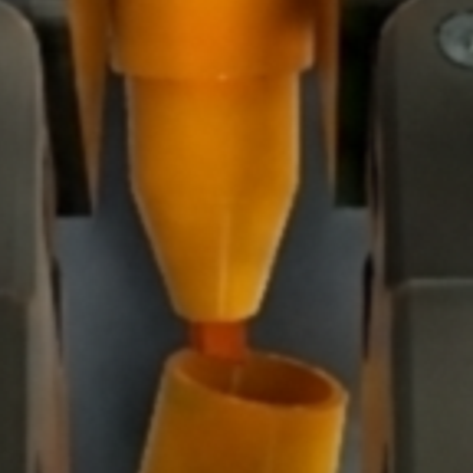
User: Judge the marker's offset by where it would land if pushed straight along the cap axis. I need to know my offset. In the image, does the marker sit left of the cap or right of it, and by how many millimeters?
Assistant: Left of it, 3 mm
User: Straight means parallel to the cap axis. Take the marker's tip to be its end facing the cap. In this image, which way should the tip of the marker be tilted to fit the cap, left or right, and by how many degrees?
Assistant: Left, 11 degrees
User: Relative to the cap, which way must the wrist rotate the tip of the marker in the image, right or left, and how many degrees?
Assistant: Left, 11 degrees
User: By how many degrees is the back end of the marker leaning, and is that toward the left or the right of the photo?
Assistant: 11°, toward the left.
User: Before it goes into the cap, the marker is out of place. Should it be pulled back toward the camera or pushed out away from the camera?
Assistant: Pushed out
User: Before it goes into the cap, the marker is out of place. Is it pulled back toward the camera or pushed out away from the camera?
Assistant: Pulled back
